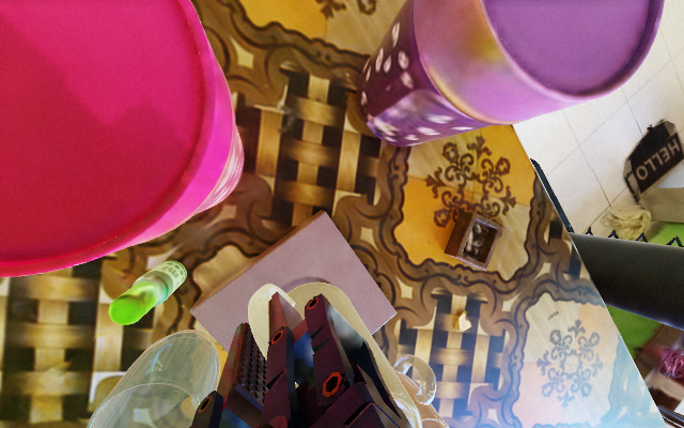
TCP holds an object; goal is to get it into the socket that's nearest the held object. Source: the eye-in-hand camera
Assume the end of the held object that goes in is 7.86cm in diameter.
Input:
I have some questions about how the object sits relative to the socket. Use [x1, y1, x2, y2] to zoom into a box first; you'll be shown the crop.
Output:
[210, 210, 400, 400]
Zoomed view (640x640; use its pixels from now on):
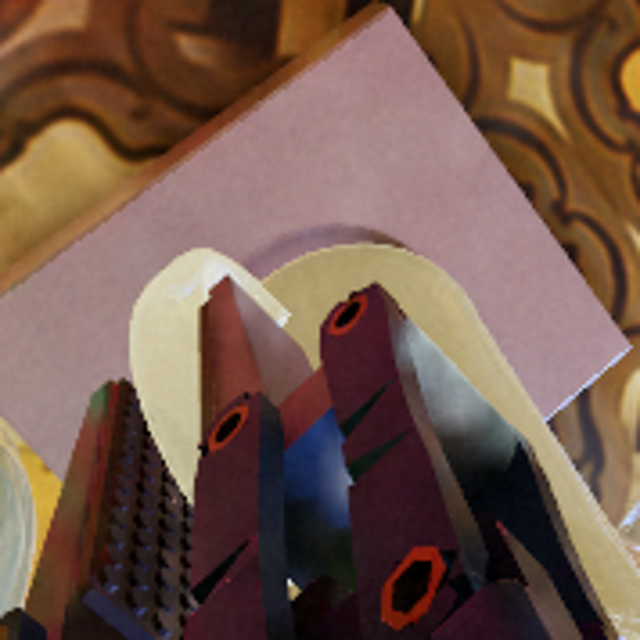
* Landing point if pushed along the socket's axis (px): [334, 331]
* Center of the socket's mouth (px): [327, 351]
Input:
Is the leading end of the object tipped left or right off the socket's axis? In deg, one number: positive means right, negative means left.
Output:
0
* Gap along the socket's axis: 33.5 mm
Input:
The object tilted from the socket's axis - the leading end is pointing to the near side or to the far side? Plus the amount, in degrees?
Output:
2° to the near side
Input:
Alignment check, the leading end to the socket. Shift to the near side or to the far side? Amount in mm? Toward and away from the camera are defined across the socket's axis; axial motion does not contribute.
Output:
5.5 mm to the far side
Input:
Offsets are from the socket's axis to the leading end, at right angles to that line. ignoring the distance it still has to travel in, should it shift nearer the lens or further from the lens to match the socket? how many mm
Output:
further from the lens, 5.5 mm
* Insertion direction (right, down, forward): [-0.25, -0.07, 0.96]
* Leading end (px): [350, 381]
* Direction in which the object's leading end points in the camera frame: [-0.27, -0.11, 0.96]
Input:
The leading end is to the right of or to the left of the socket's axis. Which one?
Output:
Right
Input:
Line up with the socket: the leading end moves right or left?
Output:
Left
